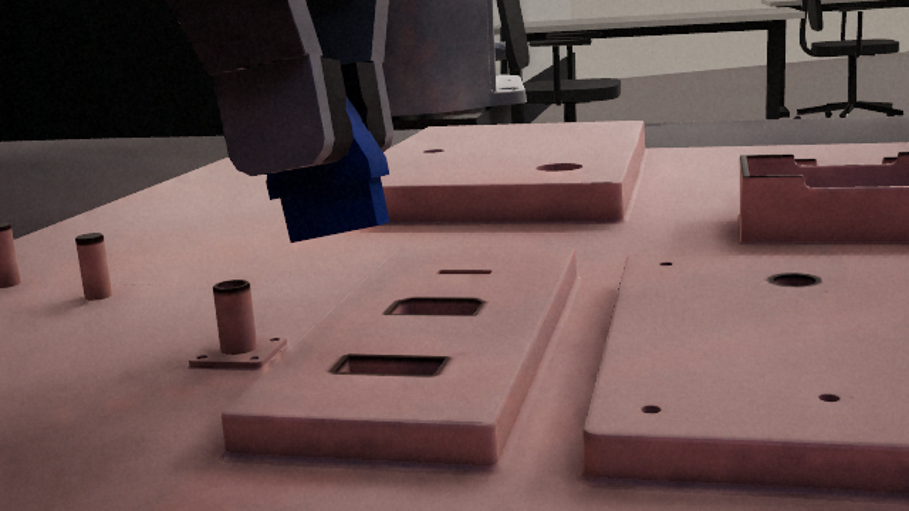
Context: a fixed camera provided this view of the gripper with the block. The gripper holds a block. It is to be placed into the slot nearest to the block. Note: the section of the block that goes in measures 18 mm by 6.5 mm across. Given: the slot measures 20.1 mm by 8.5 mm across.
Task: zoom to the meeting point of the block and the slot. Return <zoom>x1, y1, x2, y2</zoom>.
<zoom>150, 121, 540, 511</zoom>
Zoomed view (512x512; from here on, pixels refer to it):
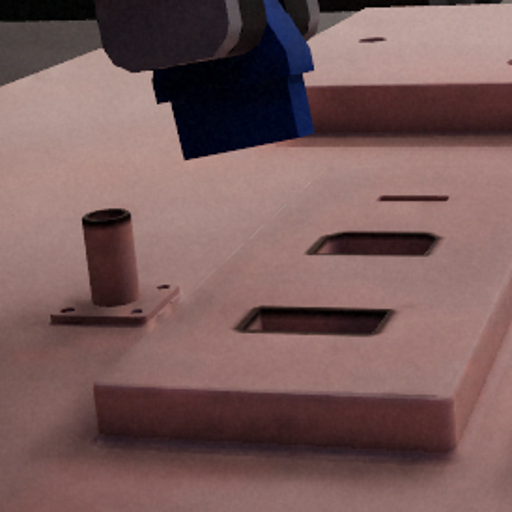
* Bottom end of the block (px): (249, 147)
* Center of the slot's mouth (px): (314, 320)
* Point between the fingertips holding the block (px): (227, 66)
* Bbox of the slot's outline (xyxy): [241, 308, 387, 332]
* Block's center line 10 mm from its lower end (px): (234, 78)
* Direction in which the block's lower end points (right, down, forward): [0.21, 0.97, 0.09]
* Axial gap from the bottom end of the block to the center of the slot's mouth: 27.4 mm
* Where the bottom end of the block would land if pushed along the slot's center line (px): (266, 327)
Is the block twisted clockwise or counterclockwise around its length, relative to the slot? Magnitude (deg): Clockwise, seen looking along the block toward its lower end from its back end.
2° clockwise
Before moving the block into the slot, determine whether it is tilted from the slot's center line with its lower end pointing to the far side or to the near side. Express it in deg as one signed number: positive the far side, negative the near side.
-10
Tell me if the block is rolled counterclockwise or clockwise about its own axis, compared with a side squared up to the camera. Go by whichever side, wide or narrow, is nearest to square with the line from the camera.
Clockwise
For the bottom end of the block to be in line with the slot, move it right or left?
Right
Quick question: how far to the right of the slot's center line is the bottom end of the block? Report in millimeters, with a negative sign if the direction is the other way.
-7.2
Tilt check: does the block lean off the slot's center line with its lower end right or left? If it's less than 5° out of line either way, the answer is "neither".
Right
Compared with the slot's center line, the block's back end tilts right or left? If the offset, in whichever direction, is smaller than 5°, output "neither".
Left
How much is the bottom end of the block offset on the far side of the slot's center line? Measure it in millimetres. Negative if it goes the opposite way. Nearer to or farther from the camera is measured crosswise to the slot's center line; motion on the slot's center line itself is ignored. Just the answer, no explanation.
-1.1
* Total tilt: 13°
